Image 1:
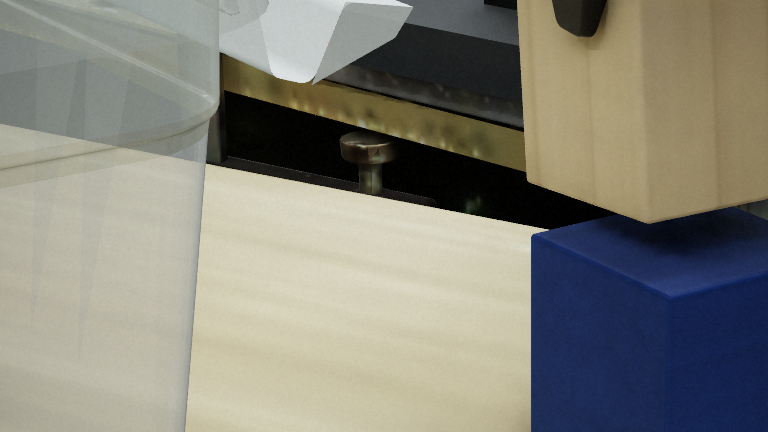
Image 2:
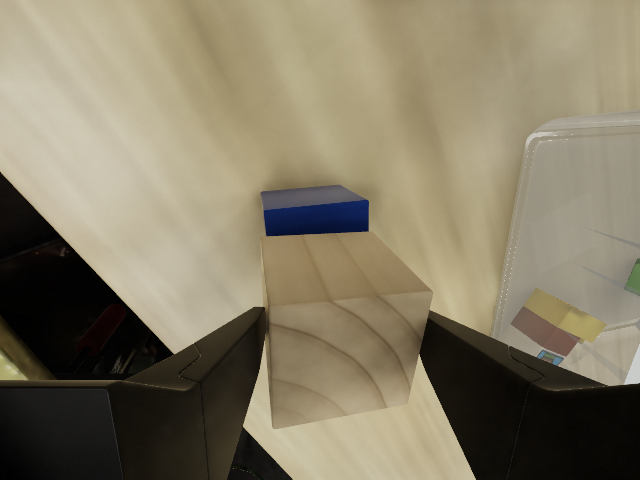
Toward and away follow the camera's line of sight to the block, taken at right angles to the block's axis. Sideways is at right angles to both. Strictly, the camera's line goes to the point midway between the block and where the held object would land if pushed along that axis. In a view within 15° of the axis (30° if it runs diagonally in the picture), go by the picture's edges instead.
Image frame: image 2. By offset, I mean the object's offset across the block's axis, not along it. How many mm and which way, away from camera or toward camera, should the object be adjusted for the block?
6.9 mm toward the camera.
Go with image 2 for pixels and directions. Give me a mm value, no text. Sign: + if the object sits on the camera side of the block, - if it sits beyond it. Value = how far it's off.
-6.9
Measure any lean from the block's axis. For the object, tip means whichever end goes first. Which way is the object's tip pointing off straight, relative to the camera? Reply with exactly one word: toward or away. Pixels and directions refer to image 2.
toward
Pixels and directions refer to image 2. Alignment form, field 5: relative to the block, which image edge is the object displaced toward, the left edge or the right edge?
Left edge
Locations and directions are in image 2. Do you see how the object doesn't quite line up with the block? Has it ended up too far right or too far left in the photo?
It's ended up too far left.
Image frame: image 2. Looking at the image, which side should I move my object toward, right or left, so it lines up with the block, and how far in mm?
Right, 7.9 mm
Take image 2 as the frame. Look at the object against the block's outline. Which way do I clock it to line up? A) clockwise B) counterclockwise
B
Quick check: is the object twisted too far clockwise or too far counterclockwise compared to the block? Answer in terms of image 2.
clockwise
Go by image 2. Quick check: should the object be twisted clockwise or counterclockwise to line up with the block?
counterclockwise
